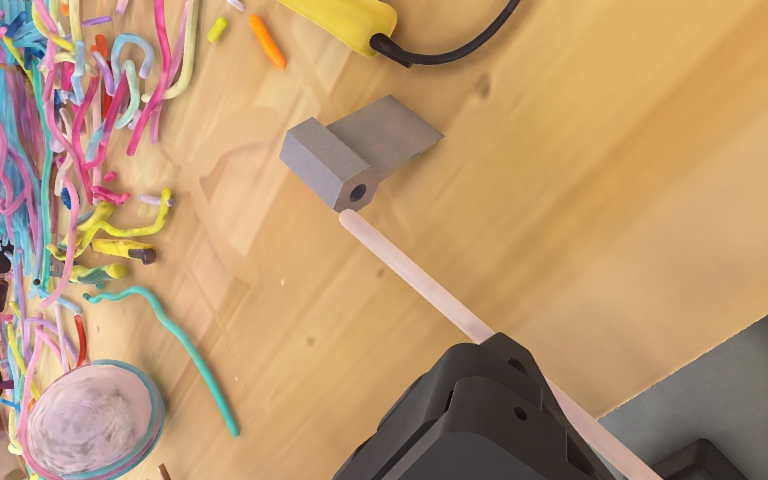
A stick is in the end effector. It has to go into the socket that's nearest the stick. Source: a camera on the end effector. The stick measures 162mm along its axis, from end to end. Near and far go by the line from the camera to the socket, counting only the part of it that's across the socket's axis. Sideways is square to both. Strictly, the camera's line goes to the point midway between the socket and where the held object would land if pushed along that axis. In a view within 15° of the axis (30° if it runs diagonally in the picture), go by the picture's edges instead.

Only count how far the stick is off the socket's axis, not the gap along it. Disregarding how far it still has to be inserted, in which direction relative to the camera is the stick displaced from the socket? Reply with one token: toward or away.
toward
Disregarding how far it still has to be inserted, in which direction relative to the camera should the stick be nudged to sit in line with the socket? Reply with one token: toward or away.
away
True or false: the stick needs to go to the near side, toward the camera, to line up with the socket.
False
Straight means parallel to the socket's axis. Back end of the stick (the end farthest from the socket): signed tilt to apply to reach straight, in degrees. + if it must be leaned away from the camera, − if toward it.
-11°
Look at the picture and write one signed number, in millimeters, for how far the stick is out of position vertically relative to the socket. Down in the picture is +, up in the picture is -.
+10.6 mm
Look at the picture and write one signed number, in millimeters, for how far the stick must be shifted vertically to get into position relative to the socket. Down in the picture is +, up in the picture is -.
-10.6 mm
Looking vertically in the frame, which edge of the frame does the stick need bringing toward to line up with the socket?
The top edge
